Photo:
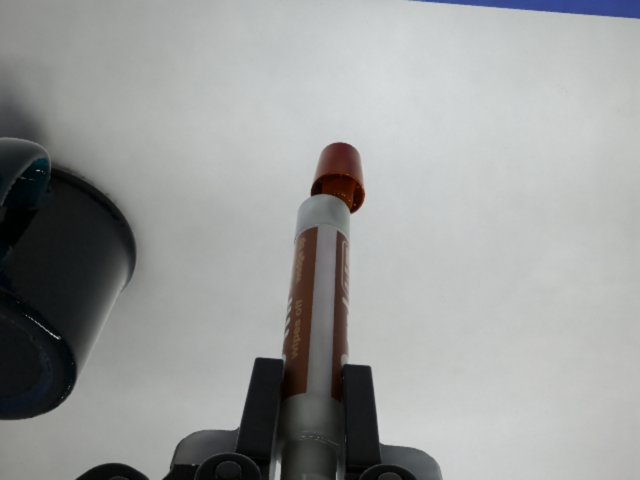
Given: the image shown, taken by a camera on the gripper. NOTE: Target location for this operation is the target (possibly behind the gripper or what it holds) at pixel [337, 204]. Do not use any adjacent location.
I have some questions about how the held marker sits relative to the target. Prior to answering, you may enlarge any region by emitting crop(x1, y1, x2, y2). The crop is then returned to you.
crop(260, 150, 380, 270)
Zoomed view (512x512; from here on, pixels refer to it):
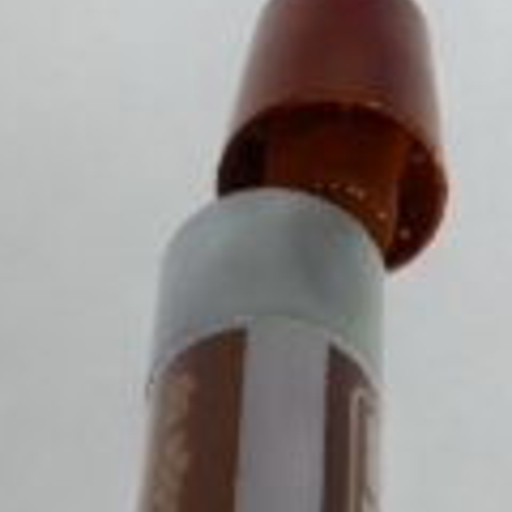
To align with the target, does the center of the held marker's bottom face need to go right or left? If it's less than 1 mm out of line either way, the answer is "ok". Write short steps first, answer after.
Leading end at (272, 281), target at (328, 230)
Gap along the axis ≈ 2.5 mm
Pushed straight on, it lands at (274, 262)
Its miss has a component of 52.0 px left
Scale that way ≈ 12.98 px/mm
Offset = 52.0 / 12.98 = 4.0 mm
Final answer: right
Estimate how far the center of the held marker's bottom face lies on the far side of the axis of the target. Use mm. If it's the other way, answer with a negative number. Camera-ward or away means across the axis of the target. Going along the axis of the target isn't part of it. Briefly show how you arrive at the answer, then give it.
Leading end at (272, 281), target at (328, 230)
Gap along the axis ≈ 2.5 mm
Pushed straight on, it lands at (274, 262)
Its miss has a component of 35.7 px away from the camera
Scale that way ≈ 10.7 px/mm
Offset = 35.7 / 10.7 = 3.3 mm
Final answer: +3.3
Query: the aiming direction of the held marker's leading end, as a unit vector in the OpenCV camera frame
[0.04, -0.61, 0.79]
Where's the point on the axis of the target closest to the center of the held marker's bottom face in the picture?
(327, 249)
